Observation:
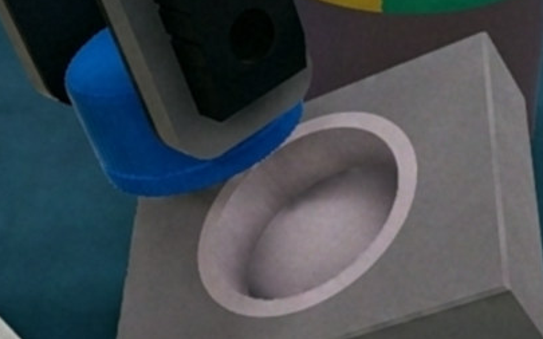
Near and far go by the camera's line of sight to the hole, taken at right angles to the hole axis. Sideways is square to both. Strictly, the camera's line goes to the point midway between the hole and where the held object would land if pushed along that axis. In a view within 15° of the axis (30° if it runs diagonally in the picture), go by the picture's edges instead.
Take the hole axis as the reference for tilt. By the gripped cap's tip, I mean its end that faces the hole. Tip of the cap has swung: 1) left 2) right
1
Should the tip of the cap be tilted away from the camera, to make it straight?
Yes
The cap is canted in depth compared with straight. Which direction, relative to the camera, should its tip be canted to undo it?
Away from the camera
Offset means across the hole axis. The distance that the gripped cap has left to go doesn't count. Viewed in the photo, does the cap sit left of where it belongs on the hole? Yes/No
Yes
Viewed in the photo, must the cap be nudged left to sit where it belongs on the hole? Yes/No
No
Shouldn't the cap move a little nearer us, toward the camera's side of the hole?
Yes
